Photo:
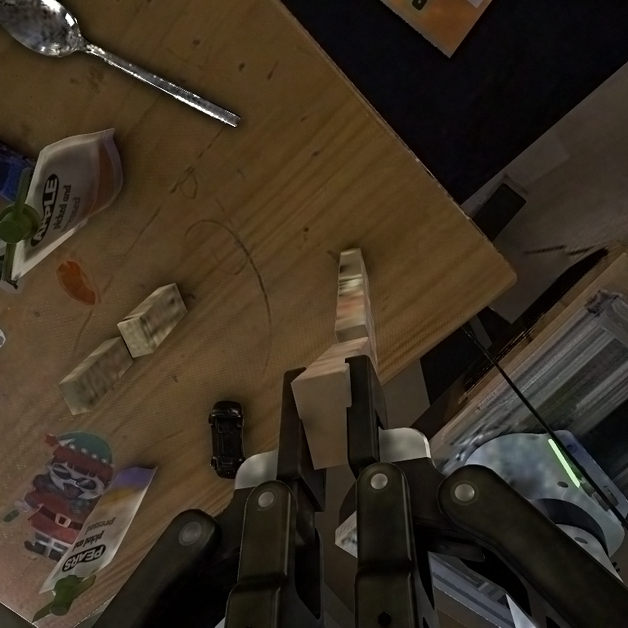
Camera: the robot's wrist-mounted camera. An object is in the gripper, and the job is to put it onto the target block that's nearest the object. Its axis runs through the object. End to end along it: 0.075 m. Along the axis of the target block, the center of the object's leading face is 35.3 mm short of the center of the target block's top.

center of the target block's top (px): [356, 350]
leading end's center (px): [357, 369]
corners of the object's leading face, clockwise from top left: [332, 344], [368, 336], [382, 395], [347, 403]
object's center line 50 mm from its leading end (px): [341, 397]
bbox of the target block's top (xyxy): [333, 323, 378, 377]
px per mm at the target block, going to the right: 2.1
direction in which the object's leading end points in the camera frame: [0.18, -0.07, 0.98]
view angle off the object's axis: 11.7 degrees
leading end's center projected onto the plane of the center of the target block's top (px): [357, 334]
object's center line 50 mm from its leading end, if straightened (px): [357, 443]
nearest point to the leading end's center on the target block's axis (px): [356, 388]
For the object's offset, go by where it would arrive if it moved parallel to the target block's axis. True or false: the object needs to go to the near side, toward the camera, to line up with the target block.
False
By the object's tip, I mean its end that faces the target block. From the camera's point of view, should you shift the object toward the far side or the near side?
The far side
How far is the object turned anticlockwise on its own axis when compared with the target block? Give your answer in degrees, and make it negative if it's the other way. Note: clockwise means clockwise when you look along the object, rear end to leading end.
-0.4
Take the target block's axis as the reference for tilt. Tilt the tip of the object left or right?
Left
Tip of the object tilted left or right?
Right
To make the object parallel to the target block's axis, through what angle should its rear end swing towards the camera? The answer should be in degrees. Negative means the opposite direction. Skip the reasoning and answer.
-17.7
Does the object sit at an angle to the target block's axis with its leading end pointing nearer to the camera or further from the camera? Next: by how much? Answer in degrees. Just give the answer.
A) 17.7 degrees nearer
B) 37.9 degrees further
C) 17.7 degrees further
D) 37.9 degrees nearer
C
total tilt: 18.7 degrees
